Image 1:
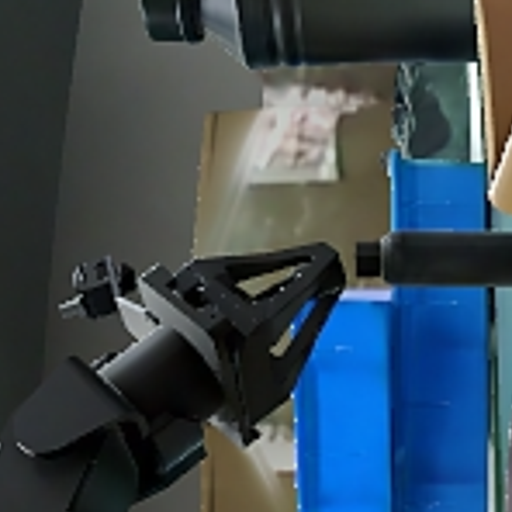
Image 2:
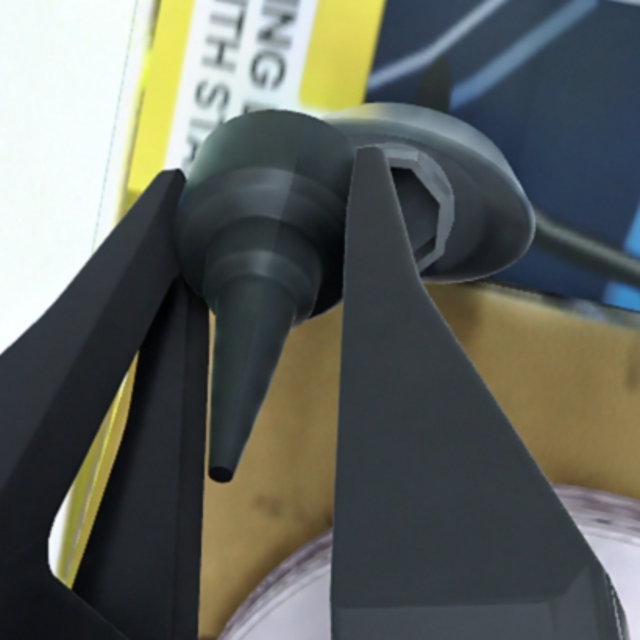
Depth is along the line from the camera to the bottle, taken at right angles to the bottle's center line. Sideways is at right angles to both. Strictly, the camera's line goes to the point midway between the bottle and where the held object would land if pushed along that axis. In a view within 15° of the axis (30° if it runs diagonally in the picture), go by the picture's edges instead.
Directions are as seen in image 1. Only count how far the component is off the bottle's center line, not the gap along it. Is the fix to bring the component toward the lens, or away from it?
Toward the lens, 14.8 mm.
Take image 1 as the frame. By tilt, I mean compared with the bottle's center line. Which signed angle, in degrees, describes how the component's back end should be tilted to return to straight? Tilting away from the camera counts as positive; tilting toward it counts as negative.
+18.8°
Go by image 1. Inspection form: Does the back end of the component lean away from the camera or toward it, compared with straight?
The back end leans 18.8° toward the camera.
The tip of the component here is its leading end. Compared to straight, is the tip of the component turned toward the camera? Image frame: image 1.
No
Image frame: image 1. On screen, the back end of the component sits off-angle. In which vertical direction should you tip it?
Up
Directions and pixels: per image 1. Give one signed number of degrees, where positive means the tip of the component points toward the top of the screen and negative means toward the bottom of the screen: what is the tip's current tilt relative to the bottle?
20.1
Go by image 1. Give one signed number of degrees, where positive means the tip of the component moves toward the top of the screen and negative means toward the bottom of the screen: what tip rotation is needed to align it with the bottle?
-20.1
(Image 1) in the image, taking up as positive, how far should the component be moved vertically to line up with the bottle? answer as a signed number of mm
+3.3 mm
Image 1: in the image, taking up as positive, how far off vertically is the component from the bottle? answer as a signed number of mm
-3.3 mm
